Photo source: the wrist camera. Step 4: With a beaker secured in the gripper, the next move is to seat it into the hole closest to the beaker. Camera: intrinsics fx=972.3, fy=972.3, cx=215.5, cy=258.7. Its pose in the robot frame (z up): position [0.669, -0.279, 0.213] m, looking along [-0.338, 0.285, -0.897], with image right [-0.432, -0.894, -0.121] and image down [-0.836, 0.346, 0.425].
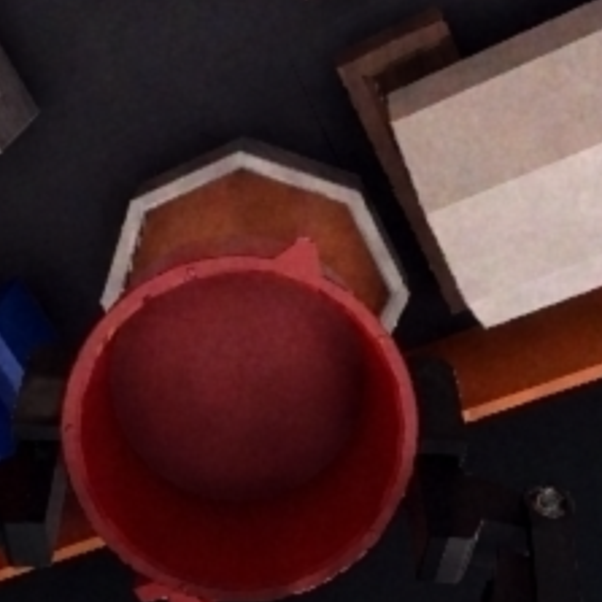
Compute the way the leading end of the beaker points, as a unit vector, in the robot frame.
[-0.26, 0.23, -0.94]
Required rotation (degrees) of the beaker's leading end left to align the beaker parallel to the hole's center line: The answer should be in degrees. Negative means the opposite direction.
-3
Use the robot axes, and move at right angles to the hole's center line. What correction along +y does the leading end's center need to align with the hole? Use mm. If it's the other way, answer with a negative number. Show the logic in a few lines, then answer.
Move right ≈ 0.1 mm, along [-0.57, -0.82, 0.00]
Move to the far side ≈ 0.5 mm, along [-0.82, 0.57, 0.00]
y: 0.1 × -0.82 + 0.5 × 0.57 = 0.2 mm
Final answer: 0.2
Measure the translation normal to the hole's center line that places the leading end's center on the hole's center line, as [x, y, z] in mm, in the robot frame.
[-0.4, 0.2, 0.0]
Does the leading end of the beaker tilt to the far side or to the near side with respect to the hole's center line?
Far side
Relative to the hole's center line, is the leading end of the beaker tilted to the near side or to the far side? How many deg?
Far side, 20°
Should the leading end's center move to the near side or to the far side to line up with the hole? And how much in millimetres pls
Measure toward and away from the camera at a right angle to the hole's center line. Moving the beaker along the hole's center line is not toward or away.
Far side, 0.5 mm
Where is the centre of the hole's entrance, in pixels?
[251, 300]
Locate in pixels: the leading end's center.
[237, 373]
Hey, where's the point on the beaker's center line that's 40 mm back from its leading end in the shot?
[238, 429]
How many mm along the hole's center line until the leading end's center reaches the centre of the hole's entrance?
32.7 mm
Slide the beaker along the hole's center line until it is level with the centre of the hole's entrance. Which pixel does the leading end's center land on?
[251, 298]
